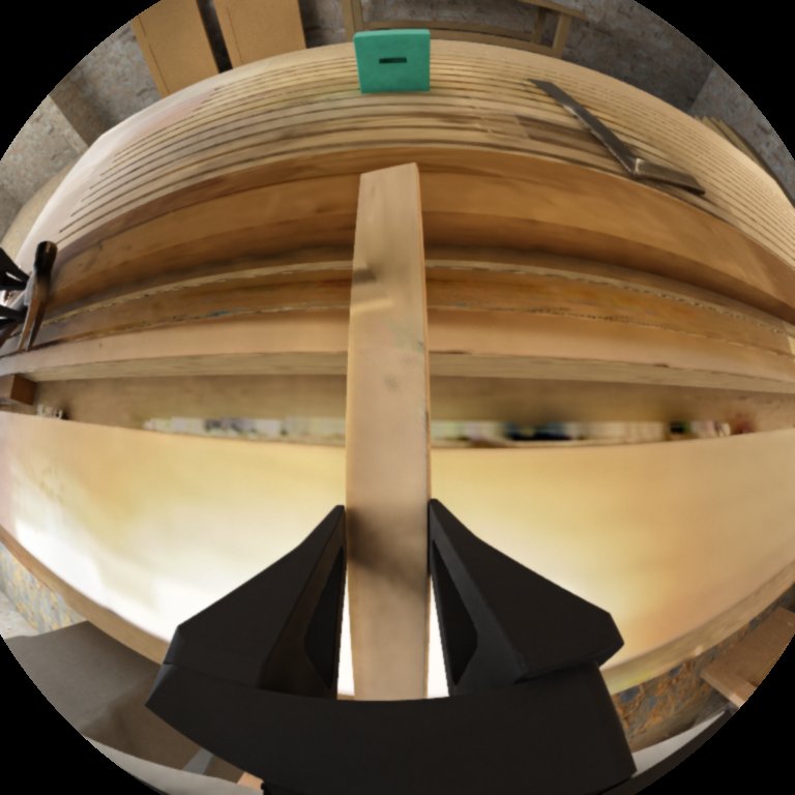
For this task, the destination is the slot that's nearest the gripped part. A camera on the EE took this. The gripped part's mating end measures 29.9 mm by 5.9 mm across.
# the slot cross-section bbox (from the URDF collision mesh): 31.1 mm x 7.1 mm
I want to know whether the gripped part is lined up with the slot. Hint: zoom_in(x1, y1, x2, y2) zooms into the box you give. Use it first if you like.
zoom_in(140, 0, 560, 420)
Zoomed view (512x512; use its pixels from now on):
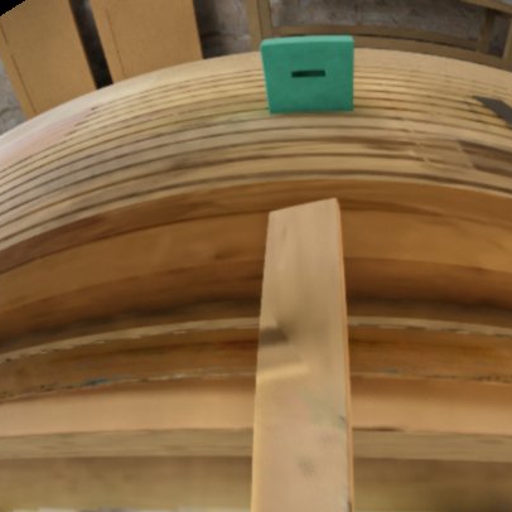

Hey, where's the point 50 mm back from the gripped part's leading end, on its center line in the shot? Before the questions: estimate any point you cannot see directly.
(302, 292)

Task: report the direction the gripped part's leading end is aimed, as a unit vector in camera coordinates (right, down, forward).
[-0.01, -0.98, 0.19]

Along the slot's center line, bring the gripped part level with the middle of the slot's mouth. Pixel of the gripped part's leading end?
(311, 65)

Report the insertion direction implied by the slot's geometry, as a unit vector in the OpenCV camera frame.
[0.01, -0.97, 0.24]

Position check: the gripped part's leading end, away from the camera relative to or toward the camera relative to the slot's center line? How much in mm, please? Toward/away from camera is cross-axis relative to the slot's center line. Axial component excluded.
Toward, 10 mm

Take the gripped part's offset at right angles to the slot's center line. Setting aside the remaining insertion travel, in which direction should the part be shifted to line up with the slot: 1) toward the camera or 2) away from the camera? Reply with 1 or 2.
2

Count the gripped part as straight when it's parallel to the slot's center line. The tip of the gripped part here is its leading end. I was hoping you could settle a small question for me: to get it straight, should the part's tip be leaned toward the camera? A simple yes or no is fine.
No

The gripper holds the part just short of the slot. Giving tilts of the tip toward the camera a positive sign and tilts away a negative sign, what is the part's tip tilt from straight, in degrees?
+3°

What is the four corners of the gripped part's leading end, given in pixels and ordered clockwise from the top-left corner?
(269, 212), (336, 196), (339, 205), (274, 220)

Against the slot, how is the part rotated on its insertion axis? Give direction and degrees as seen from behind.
Anticlockwise 14°

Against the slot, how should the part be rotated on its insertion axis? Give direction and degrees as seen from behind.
Clockwise 14°

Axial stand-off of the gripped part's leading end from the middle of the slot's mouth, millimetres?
Unclear at this size: probably 249 to 292 mm. A closer look would help.

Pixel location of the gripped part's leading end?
(304, 208)

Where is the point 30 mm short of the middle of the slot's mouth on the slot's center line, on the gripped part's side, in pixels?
(307, 81)

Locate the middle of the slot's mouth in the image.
(308, 73)

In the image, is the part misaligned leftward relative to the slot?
No

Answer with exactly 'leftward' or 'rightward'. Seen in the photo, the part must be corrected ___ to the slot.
leftward
